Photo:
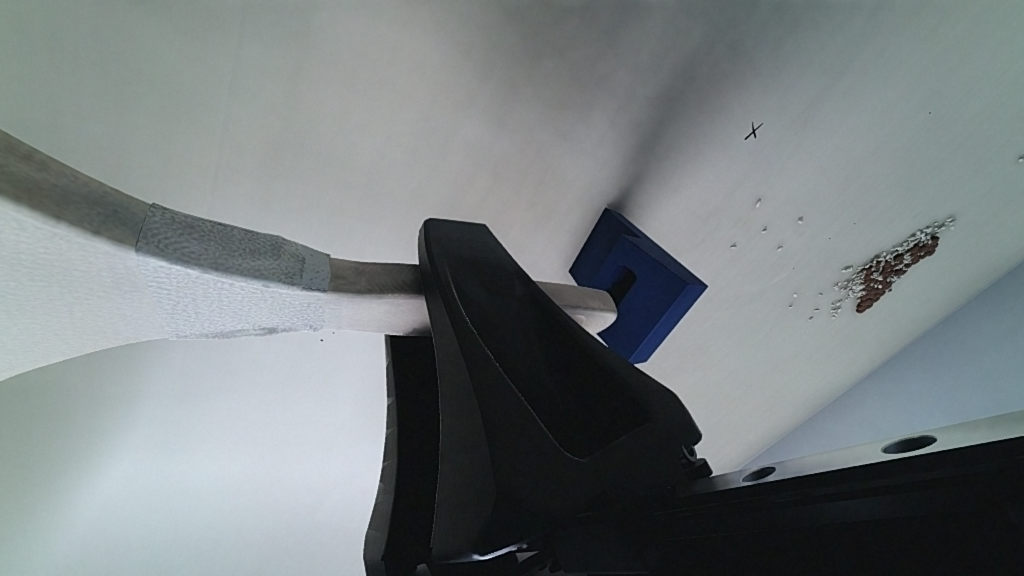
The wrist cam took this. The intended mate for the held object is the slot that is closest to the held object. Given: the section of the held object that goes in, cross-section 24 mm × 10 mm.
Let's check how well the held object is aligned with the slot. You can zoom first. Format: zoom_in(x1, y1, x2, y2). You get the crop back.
zoom_in(530, 230, 720, 420)
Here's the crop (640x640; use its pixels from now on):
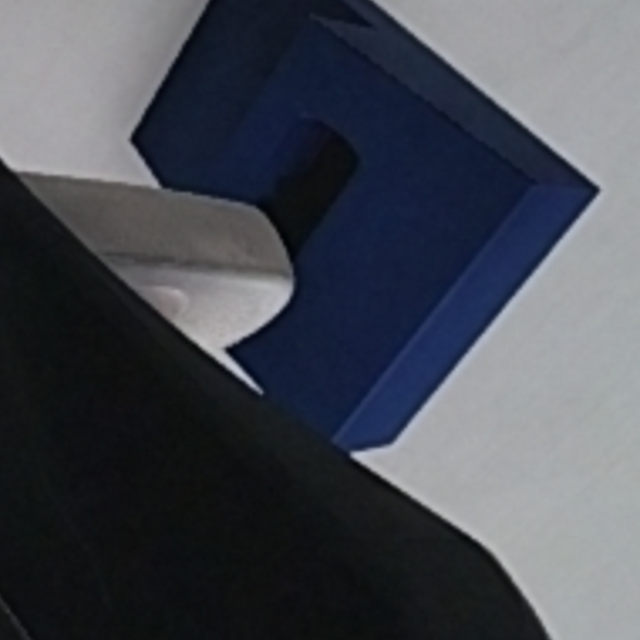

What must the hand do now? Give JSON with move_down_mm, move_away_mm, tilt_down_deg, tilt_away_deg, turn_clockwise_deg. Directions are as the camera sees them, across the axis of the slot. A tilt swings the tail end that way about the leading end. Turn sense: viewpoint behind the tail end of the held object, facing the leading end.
{"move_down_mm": -10.6, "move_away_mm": 4.0, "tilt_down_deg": 5, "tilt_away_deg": -3, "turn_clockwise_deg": -20}

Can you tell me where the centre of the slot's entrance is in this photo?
(280, 209)

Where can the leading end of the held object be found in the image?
(247, 294)

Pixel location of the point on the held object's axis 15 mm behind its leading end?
(159, 286)

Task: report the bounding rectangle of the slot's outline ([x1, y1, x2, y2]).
[204, 105, 365, 310]

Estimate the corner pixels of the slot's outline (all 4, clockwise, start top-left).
(303, 105), (365, 156), (257, 310), (204, 257)

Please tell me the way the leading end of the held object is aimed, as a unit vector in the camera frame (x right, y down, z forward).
[0.81, 0.11, 0.58]

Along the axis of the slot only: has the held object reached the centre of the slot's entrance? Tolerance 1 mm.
No

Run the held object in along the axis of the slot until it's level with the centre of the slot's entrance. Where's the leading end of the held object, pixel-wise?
(308, 292)

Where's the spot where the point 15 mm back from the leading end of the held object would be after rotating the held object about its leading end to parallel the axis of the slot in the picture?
(165, 297)

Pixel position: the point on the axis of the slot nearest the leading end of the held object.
(218, 207)
